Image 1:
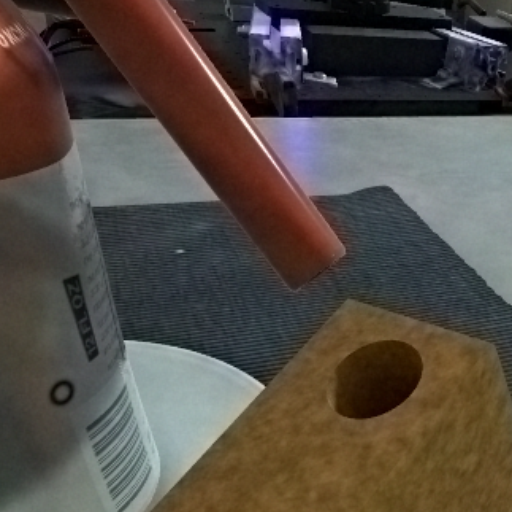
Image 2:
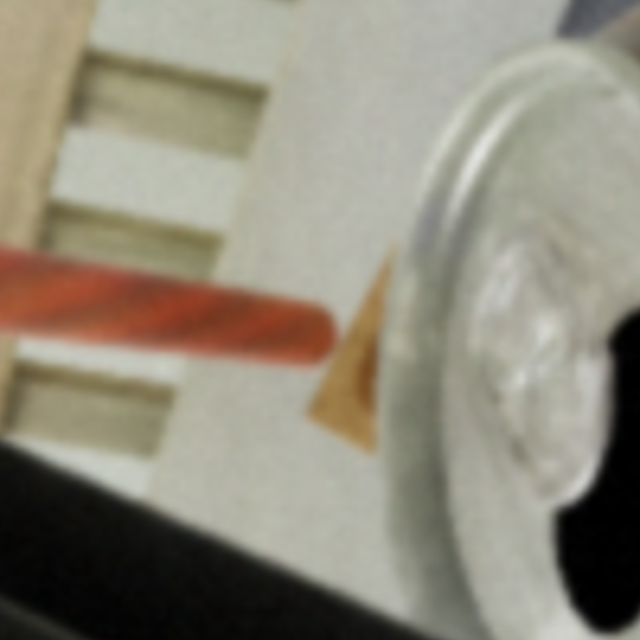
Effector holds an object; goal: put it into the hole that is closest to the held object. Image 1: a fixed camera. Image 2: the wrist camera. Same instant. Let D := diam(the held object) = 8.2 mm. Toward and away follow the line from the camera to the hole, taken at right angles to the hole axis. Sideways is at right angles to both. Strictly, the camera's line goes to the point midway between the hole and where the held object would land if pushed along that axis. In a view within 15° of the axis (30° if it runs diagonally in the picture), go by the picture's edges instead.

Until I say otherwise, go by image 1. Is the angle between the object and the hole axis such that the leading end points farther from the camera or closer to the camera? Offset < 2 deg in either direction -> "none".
closer

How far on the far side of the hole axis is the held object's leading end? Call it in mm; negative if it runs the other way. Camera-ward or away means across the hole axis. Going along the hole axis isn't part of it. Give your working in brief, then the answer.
Image 1: leading end at (320, 273), hole at (373, 377)
Image 2: leading end at (308, 335), hole at (394, 364)
Let g be the gap along the axis, d the offset away from image 1's camera, and s the offset to the right in image 1
s ≈ 0.6 mm
In image 1 it looks 13.8 mm out along the axis: 0.75 g + 0.66 d = 13.8
In image 2 it looks 10.9 mm out along the axis: 0.79 g - 0.55 d + 0.28 s = 10.9
Solving: g = 15.7 mm, d = 3.1 mm
=> 3.1

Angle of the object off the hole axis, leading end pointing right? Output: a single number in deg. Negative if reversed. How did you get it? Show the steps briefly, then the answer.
Leading end at (320, 273)
20 mm back along its center line: (201, 114)
If it were straight, that would be at (223, 100)
The difference has a component of 27.5 px left
At about 9.96 px/mm, that's 27.5 / 9.96 = 2.8 mm
Its back end leans asin(2.8 / 20) = 8° that way, so its leading end points right
=> 8

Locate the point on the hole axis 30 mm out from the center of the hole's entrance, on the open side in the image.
(257, 173)

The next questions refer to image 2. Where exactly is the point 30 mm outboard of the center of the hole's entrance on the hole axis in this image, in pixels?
(220, 269)

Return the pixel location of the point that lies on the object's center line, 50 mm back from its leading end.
(122, 307)

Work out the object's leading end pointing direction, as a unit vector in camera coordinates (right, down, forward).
[0.40, 0.12, 0.91]

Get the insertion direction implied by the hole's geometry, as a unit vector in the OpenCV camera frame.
[0.73, 0.42, 0.54]

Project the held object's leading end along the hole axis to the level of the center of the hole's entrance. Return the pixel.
(397, 383)

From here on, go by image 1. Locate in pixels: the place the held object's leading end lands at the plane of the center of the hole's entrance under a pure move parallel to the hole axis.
(370, 363)

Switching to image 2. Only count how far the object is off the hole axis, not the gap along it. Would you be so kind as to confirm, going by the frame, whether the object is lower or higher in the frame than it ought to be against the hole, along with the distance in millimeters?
Lower, 1.9 mm

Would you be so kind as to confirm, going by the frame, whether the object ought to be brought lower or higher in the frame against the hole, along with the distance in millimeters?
Higher, 1.9 mm

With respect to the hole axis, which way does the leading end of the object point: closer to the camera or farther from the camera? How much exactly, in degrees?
farther, 33 deg

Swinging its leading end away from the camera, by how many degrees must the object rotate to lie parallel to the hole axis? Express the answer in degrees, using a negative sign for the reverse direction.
-33

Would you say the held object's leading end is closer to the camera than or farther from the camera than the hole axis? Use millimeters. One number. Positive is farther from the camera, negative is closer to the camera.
-2.4
